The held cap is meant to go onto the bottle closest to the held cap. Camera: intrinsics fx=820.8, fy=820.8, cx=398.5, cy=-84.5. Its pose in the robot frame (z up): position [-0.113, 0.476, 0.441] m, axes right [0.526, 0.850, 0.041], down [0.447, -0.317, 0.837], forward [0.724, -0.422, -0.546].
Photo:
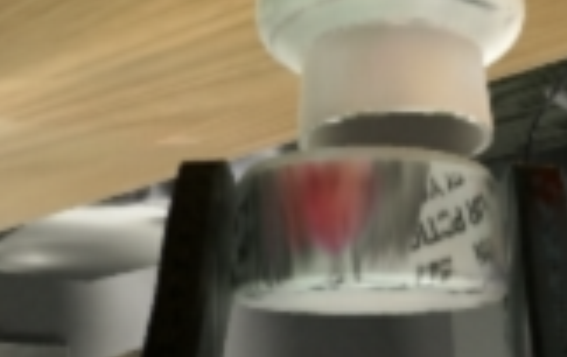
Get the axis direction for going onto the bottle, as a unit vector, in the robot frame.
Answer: [0.00, 0.00, -1.00]
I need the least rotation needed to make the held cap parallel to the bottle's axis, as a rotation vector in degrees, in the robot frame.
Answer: [-3, -3, 0]
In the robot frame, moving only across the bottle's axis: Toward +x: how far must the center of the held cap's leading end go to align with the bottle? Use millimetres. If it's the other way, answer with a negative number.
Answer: 4
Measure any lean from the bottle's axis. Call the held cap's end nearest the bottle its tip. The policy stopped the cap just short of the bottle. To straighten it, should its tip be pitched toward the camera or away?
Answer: Its tip should be pitched away from the camera.
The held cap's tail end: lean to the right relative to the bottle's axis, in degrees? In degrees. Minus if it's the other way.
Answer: -1
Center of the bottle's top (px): [395, 143]
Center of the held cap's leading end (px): [366, 174]
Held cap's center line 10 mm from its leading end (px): [366, 244]
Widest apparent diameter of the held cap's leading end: 254 px
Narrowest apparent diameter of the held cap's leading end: 55 px
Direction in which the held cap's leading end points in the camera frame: [-0.02, -0.87, 0.49]
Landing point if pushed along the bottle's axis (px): [365, 141]
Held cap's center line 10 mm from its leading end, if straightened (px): [367, 243]
